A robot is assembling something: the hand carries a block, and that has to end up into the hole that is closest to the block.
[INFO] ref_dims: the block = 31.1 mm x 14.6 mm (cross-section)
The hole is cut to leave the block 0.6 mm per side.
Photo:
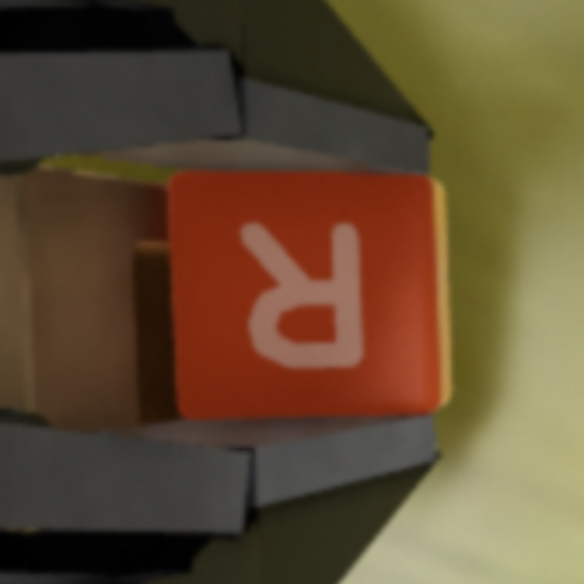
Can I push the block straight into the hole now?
No. Swing the block's rear end 12° nearer to the camera, pivoting on its leading end. Move the block 9.4 mm toward the bottom of the picture and 1.2 mm nearer to the camera. Then guide it straight in.

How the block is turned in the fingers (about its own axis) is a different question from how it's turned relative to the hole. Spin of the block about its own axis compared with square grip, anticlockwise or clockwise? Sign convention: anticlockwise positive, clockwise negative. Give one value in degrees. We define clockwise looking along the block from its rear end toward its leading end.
0
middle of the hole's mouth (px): [173, 371]
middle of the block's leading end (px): [186, 296]
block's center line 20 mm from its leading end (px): [354, 294]
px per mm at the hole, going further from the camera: 4.4
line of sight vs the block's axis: 73°
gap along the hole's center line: 1.2 mm
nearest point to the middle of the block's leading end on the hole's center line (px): [183, 371]
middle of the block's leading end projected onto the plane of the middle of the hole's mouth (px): [177, 296]
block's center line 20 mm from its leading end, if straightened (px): [344, 295]
